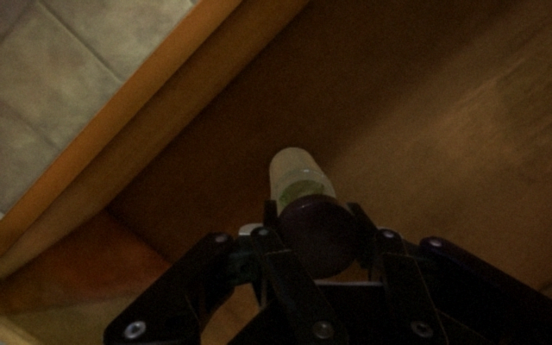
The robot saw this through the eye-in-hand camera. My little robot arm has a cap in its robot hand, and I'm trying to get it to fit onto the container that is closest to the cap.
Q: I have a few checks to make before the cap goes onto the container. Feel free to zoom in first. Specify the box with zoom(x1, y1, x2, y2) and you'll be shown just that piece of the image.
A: zoom(240, 140, 380, 280)
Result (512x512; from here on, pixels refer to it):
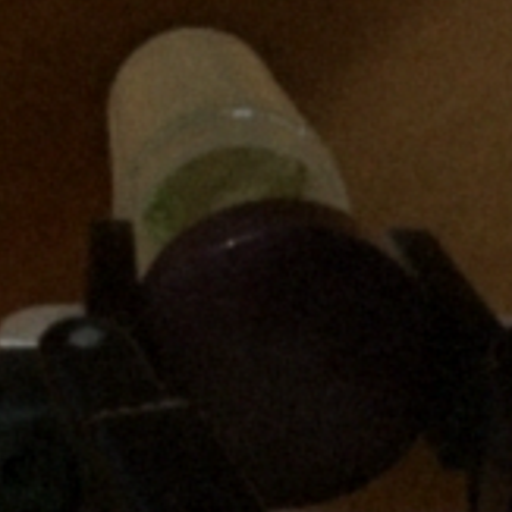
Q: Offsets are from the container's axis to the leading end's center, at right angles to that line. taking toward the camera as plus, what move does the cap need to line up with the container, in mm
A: +6.9 mm
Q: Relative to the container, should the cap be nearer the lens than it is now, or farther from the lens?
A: Nearer
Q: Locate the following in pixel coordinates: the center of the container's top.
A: (240,243)
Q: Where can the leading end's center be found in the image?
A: (273,335)
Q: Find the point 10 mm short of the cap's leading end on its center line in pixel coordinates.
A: (285,369)
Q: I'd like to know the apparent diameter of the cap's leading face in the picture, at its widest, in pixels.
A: 295
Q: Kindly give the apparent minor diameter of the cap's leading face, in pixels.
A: 264
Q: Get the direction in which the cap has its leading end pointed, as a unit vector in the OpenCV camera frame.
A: [-0.03, -0.26, 0.96]
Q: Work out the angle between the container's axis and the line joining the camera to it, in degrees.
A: 24
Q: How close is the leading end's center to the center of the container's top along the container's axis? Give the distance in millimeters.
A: 20.1 mm
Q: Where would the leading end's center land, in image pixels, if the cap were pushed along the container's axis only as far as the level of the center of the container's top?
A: (253,279)
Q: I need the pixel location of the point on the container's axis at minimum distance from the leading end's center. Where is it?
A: (258,296)
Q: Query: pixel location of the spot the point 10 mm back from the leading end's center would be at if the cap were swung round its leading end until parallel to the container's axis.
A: (285,369)
